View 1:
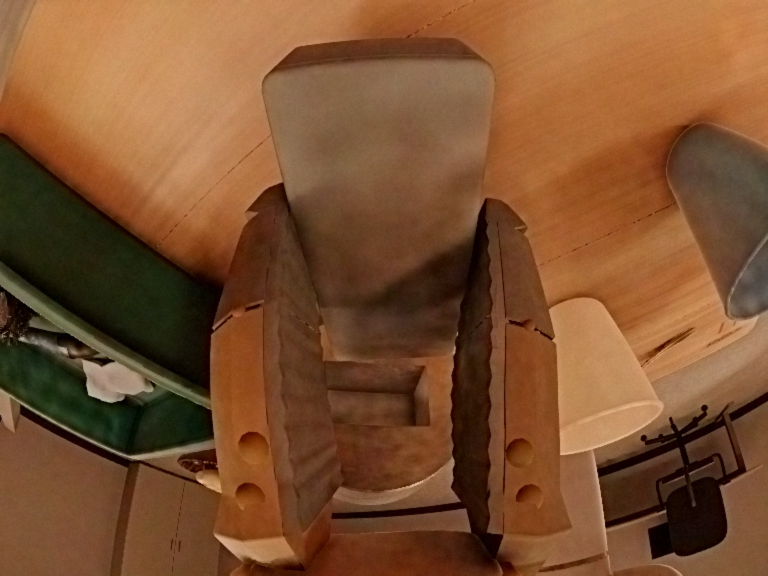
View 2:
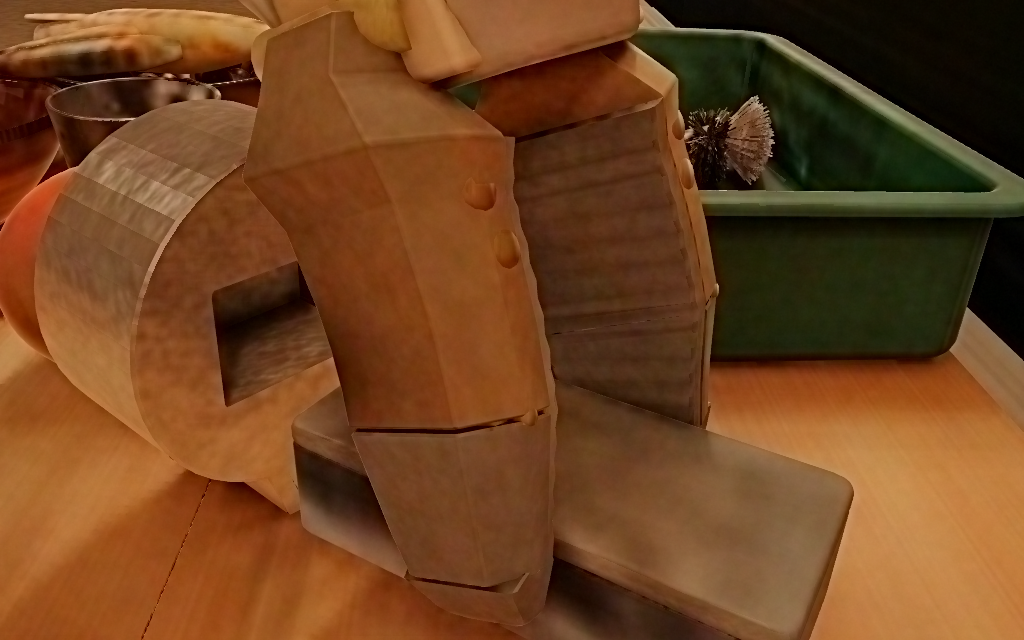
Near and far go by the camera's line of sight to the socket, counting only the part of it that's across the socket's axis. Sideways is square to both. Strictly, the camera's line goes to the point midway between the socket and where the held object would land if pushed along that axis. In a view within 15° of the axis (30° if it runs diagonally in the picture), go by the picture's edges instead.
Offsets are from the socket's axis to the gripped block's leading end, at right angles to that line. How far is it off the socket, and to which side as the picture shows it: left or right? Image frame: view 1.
2 mm to the right
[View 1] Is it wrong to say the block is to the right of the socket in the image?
No
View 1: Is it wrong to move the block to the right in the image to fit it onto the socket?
Yes
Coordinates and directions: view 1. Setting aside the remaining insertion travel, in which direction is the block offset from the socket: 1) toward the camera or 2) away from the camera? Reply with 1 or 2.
2
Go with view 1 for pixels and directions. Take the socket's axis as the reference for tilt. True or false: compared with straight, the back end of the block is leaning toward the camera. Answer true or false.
true
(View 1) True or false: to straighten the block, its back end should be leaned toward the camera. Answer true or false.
false
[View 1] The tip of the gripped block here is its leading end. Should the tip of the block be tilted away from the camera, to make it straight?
No
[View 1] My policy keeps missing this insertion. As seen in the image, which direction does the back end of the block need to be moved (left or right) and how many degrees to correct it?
Right, 8 degrees
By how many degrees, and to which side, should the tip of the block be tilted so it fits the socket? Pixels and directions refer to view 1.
8° to the left
